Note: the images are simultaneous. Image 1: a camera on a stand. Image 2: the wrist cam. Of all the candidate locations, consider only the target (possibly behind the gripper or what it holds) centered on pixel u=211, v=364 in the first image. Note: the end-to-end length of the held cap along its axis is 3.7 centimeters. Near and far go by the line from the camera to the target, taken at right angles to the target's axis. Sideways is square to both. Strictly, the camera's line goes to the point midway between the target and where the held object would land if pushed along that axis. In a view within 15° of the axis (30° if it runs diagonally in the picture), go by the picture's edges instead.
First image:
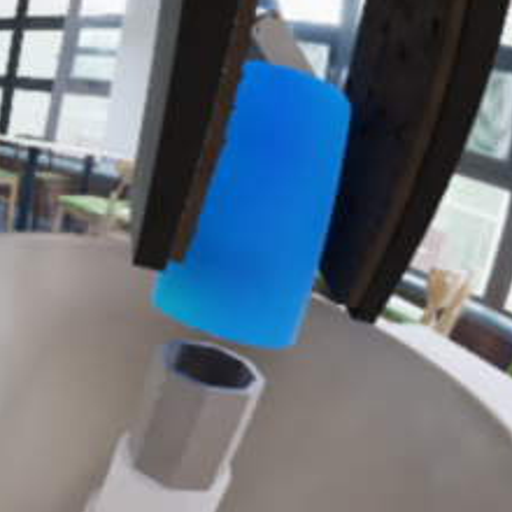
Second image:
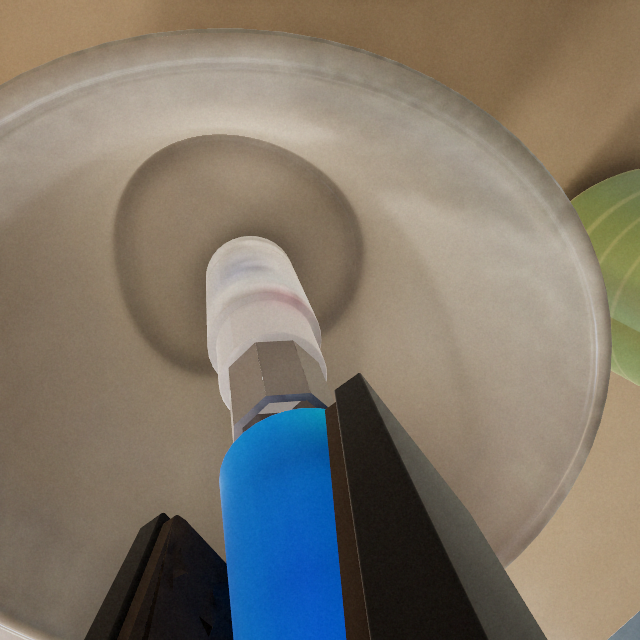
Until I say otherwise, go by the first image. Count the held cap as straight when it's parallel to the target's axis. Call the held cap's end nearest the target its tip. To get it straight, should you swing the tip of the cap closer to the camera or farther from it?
farther

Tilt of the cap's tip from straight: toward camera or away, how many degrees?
Toward, 5°

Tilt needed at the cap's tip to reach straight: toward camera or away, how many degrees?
Away, 5°
